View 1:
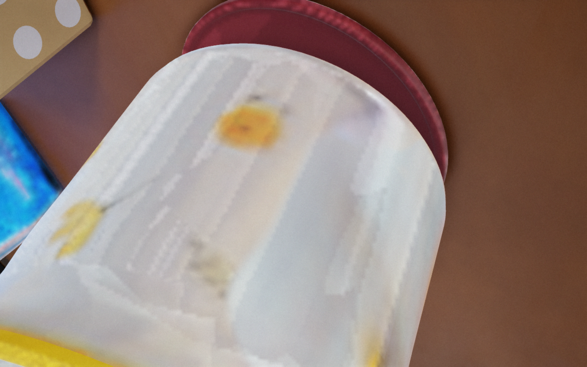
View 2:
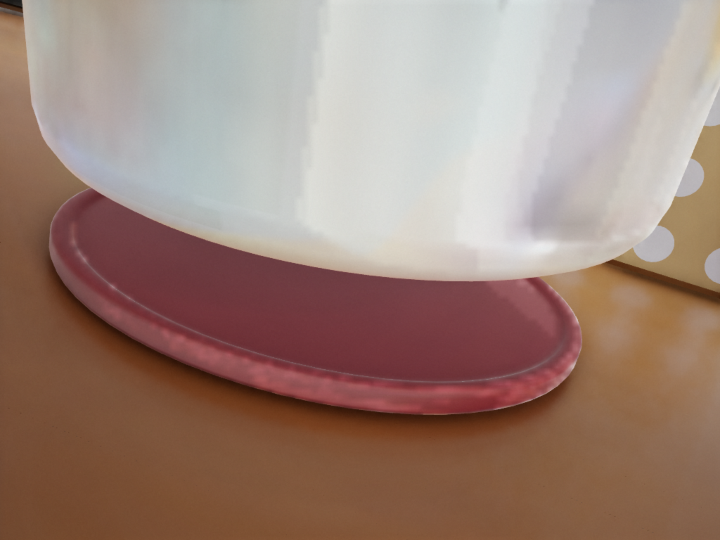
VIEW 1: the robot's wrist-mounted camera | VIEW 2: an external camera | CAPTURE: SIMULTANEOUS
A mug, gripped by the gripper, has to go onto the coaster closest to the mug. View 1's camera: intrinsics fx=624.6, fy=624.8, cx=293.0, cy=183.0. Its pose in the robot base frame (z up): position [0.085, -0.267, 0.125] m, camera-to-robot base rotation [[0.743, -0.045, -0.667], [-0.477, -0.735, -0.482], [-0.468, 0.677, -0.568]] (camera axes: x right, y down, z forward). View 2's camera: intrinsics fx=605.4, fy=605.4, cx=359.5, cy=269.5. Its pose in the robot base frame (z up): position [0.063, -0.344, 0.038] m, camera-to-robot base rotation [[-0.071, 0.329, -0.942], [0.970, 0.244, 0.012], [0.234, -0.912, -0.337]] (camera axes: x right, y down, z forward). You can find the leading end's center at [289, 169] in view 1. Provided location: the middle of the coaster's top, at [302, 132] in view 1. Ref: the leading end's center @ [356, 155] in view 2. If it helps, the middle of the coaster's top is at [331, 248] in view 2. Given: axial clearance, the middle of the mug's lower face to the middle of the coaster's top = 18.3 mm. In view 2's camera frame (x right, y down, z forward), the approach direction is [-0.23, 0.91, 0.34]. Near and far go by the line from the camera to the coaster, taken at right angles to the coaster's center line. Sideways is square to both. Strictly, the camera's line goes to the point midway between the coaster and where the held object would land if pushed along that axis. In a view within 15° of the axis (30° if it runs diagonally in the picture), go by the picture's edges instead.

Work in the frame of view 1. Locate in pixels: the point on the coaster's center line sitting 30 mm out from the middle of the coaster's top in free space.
[252, 200]

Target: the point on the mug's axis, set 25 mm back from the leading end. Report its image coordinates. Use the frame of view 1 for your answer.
[255, 237]

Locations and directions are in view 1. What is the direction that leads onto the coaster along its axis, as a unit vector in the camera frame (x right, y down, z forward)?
[0.47, -0.68, 0.57]

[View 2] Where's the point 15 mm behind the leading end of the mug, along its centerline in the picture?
[372, 56]

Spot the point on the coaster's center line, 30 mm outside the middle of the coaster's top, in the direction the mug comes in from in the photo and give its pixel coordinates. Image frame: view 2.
[372, 77]

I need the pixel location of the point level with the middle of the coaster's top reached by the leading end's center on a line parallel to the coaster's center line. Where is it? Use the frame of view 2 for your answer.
[331, 261]

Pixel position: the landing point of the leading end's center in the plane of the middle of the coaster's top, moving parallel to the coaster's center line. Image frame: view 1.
[318, 128]

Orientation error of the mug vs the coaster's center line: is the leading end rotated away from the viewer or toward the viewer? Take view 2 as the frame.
Away

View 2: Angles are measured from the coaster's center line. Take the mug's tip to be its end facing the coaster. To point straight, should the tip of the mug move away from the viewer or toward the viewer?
toward

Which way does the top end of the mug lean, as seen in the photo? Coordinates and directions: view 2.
Left

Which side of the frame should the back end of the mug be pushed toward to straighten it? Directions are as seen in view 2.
Right

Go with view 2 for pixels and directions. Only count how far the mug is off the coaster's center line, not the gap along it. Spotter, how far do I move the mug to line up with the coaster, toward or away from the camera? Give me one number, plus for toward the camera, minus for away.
-6.8 mm

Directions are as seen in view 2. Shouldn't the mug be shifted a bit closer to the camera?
No
